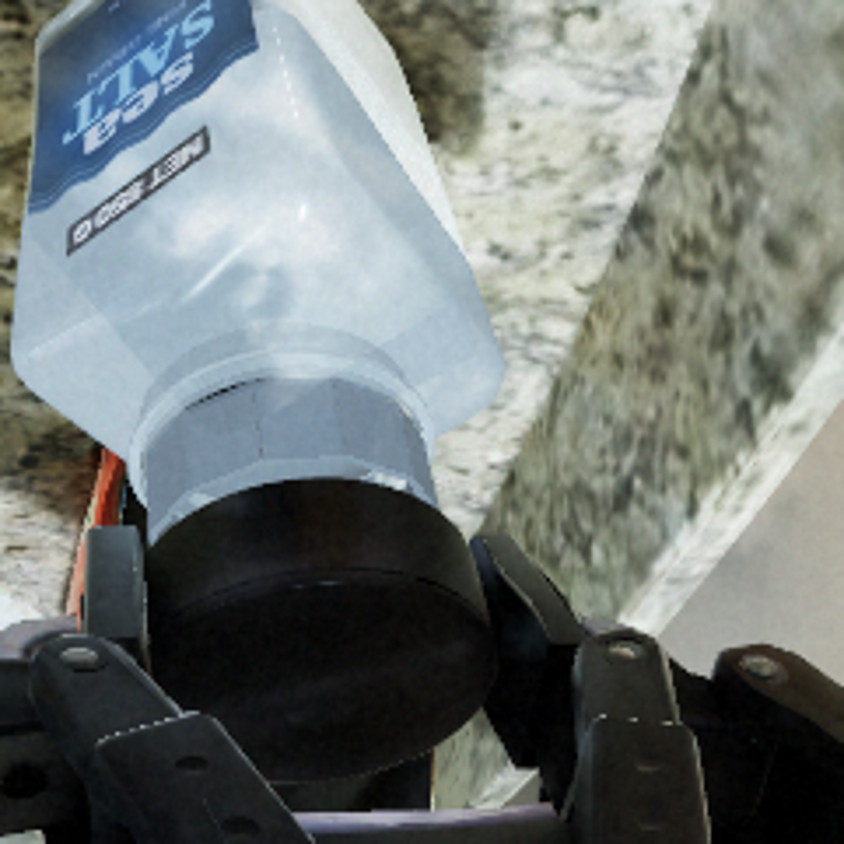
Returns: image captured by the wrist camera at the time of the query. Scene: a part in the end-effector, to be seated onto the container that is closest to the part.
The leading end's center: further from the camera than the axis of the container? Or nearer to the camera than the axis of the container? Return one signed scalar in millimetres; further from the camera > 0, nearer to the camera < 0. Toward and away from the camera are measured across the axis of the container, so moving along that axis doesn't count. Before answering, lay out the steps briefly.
Leading end at (304, 597), container at (295, 547)
Gap along the axis ≈ 11.9 mm
Pushed straight on, it lands at (296, 534)
Its miss has a component of 12.5 px nearer to the camera
Scale that way ≈ 3.28 px/mm
Offset = 12.5 / 3.28 = 3.8 mm
Answer: -3.8
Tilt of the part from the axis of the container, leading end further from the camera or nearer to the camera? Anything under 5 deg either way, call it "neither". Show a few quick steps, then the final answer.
If it were straight, the part would be seen about 60° from end-on
It's seen about 53° from end-on
Its back end leans 60 - 53 = 7° nearer to the camera, so its leading end points further from the camera
Answer: Further
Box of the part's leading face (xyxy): [129, 475, 473, 691]
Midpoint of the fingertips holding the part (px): (297, 576)
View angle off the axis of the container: 58 deg
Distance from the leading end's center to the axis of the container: 3.8 mm
